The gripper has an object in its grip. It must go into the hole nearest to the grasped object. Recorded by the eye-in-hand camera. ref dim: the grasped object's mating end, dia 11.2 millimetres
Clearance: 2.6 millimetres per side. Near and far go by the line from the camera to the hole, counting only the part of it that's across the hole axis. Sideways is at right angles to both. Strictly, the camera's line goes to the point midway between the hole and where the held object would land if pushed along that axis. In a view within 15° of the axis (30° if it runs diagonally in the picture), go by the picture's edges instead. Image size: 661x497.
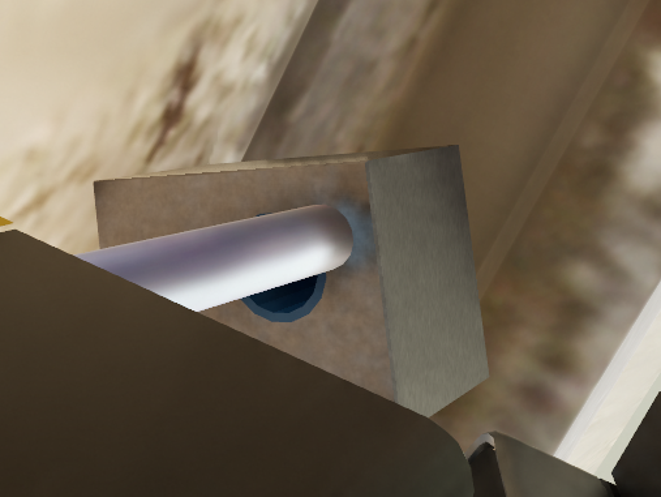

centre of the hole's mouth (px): (275, 267)
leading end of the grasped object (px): (322, 237)
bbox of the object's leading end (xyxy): [293, 204, 353, 269]
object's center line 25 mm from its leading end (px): (252, 255)
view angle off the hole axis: 29°
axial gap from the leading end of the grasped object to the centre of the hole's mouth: 3 mm
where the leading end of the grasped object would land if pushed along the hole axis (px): (330, 234)
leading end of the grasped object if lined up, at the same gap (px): (267, 269)
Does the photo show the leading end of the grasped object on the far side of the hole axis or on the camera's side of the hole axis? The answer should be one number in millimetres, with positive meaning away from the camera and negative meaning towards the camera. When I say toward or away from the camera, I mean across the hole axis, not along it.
-13
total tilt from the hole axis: 1°
